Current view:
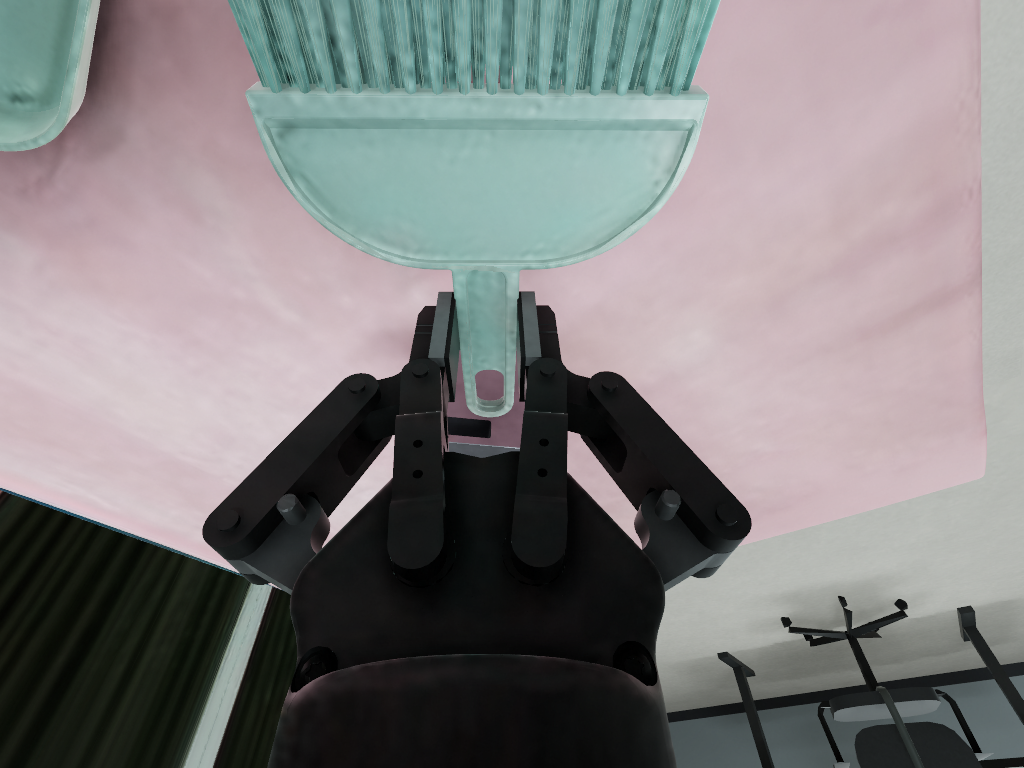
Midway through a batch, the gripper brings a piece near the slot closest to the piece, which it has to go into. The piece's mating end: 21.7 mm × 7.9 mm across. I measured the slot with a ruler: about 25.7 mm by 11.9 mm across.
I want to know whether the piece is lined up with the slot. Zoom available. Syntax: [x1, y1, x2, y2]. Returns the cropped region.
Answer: [340, 230, 630, 520]
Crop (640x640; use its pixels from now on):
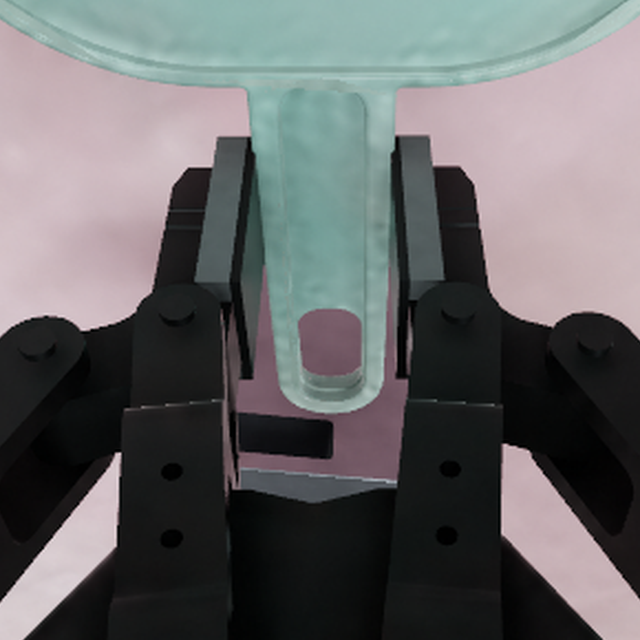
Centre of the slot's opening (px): [279, 435]
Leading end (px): [332, 401]
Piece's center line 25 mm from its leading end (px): [329, 317]
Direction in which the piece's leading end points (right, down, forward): [-0.01, 0.69, 0.72]
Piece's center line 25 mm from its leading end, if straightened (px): [348, 318]
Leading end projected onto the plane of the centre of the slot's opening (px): [316, 478]

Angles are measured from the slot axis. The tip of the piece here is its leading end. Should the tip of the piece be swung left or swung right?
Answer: It should be swung left.

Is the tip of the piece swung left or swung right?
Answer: It's swung right.

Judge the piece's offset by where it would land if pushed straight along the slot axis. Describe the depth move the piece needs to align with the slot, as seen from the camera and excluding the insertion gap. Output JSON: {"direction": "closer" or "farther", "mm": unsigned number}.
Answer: {"direction": "farther", "mm": 10.7}

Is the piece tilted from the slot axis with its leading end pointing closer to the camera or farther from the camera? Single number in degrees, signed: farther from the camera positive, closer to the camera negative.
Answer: +1
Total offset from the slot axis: 14.8 mm
